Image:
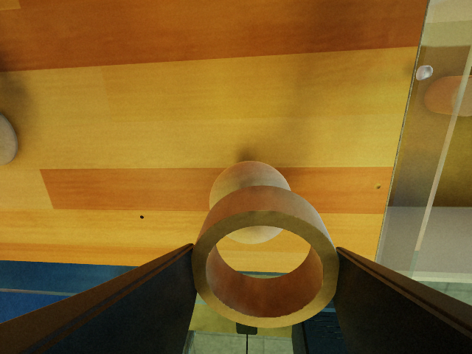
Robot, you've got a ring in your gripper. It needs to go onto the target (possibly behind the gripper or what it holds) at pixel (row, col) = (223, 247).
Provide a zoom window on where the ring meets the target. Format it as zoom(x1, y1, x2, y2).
zoom(170, 90, 380, 300)
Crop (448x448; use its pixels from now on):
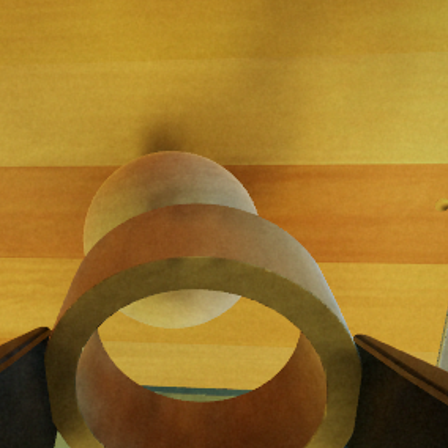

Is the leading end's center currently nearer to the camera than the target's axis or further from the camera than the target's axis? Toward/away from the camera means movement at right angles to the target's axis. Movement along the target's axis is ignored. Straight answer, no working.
nearer

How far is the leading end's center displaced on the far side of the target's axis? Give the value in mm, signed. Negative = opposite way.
-5

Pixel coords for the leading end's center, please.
[196, 322]

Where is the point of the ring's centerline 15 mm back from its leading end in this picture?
[197, 394]

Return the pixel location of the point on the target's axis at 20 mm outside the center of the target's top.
[158, 352]

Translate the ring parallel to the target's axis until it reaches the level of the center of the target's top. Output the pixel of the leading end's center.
[197, 263]

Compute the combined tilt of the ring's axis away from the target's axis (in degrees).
1°
